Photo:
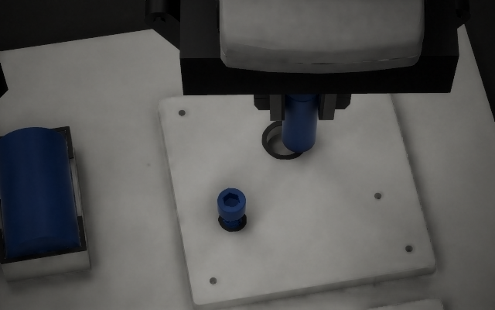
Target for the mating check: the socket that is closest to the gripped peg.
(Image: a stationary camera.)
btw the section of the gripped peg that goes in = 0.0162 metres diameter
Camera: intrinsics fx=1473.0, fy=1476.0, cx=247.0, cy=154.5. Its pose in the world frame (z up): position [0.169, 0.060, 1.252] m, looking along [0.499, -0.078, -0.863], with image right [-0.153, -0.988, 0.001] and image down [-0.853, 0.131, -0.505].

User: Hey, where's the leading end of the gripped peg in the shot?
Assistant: (298, 137)
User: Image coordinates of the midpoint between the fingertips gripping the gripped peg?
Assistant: (301, 94)
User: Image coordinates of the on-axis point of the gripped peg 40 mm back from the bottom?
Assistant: (301, 97)
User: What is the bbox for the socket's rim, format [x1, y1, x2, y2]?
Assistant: [266, 124, 302, 154]
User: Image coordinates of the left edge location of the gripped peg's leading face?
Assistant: (281, 136)
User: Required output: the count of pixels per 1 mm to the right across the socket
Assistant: 2.1
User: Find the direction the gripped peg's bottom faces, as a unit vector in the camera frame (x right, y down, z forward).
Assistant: [0.00, 0.44, 0.90]
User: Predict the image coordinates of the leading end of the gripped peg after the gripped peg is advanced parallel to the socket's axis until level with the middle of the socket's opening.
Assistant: (298, 140)
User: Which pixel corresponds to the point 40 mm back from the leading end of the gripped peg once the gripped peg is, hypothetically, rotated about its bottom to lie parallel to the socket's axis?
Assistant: (301, 91)
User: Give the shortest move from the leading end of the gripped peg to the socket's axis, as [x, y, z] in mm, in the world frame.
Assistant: [1.6, 6.5, 0.0]
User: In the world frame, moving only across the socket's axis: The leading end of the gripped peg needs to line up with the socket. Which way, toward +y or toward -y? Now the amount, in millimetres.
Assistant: +y, 6.5 mm
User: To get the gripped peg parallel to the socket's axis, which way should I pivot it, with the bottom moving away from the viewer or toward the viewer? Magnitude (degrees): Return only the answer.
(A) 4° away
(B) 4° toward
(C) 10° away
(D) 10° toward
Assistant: B
